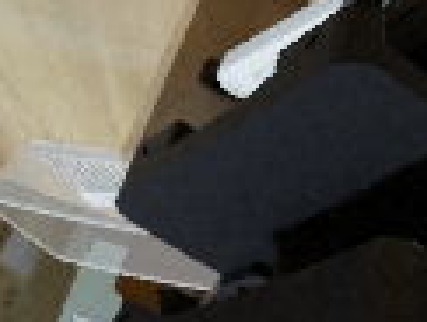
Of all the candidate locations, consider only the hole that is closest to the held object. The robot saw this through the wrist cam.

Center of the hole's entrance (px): (230, 84)
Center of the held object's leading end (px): (234, 82)
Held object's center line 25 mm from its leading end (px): (271, 63)
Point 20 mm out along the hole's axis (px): (257, 67)
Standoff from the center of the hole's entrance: 6.1 mm
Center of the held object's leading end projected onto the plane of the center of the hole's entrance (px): (227, 87)
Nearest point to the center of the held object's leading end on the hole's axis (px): (238, 79)
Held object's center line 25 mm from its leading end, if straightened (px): (269, 60)
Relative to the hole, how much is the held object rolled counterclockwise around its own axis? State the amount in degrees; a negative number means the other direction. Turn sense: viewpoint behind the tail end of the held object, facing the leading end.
+1
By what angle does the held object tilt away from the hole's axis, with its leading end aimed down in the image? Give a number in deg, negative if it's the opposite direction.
-3
